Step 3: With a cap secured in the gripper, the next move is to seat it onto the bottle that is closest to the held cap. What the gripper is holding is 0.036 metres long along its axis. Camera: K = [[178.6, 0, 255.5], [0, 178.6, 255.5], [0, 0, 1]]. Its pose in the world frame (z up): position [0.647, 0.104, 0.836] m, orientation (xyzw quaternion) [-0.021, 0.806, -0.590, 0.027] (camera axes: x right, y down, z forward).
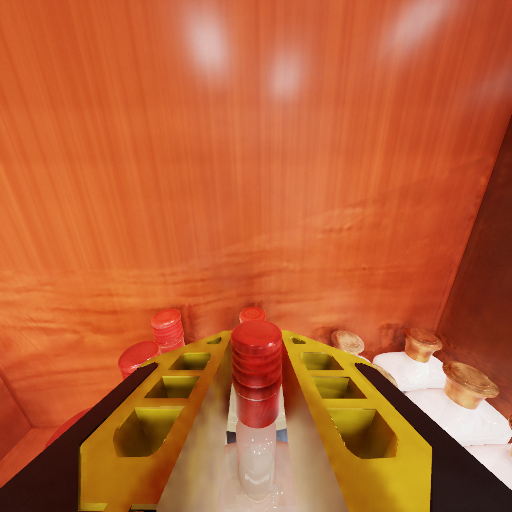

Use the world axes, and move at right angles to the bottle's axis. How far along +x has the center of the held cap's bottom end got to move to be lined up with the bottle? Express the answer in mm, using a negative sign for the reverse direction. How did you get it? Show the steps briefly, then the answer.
Move right ≈ -0.9 mm, along [-1.00, -0.09, 0.00]
Move to the far side ≈ -3.7 mm, along [0.09, -1.00, 0.00]
x: -0.9 × -1.0 + -3.7 × 0.09 = 0.6 mm
Answer: 0.6
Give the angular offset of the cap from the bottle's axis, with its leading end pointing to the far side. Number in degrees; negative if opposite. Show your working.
If it were straight, the cap would be seen about 32° from end-on
It's seen about 43° from end-on
Its upper end leans 43 - 32 = 11° to the far side, so its leading end points to the near side
Answer: -11
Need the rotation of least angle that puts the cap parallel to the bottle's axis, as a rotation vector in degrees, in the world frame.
[-11, 0, 0]
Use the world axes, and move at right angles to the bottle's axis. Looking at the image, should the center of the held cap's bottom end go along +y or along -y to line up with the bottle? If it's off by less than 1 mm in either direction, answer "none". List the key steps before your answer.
Move right ≈ -0.9 mm, along [-1.00, -0.09, 0.00]
Move to the far side ≈ -3.7 mm, along [0.09, -1.00, 0.00]
y: -0.9 × -0.09 + -3.7 × -1.0 = 3.8 mm
Answer: +y
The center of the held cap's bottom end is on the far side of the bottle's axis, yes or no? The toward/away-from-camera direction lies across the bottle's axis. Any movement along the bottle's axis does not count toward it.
yes
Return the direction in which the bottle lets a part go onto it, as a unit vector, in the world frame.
[0.00, 0.00, -1.00]
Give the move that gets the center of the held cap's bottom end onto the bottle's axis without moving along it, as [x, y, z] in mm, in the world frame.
[0.6, 3.7, 0.0]
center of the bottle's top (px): (256, 428)
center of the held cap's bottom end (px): (257, 405)
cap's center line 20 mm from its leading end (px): (256, 365)
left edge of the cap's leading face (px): (234, 406)
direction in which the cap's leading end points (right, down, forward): [0.01, 0.99, 0.12]
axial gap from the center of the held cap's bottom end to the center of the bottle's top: 9.1 mm
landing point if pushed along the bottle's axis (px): (257, 418)
